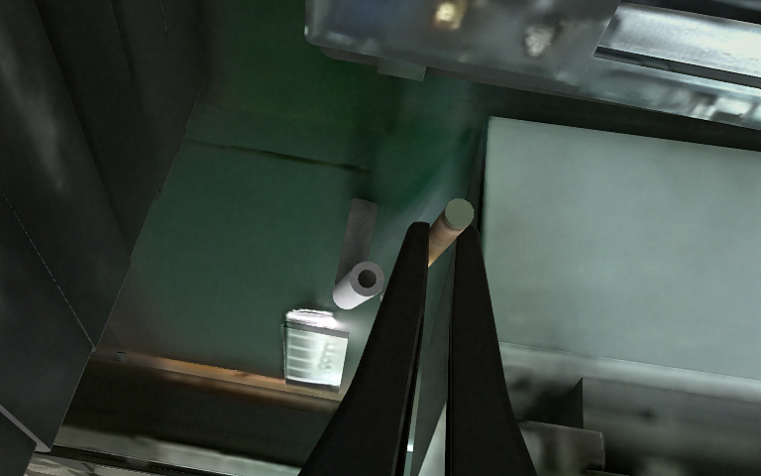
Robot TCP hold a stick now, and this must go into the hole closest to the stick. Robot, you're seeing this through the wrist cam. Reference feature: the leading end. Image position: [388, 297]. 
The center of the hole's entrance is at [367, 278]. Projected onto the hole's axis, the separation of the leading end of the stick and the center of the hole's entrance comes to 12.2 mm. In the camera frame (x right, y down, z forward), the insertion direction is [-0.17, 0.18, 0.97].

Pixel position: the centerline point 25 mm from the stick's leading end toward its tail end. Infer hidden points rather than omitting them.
[402, 280]

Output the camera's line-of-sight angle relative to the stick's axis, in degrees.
12

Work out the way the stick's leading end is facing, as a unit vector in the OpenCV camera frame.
[-0.12, 0.25, 0.96]

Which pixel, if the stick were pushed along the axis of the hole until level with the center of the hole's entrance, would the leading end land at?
[380, 300]

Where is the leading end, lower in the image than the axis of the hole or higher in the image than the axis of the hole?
lower

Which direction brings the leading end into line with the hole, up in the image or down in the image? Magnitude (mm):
7 mm up

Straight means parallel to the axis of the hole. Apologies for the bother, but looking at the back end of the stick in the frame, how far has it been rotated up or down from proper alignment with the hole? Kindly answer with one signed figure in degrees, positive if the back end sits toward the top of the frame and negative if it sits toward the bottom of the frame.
+4°

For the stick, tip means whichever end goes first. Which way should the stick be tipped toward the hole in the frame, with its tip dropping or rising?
rising

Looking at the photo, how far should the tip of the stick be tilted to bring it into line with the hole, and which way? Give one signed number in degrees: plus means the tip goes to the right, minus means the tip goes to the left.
-3°

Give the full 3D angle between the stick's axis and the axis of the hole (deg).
5
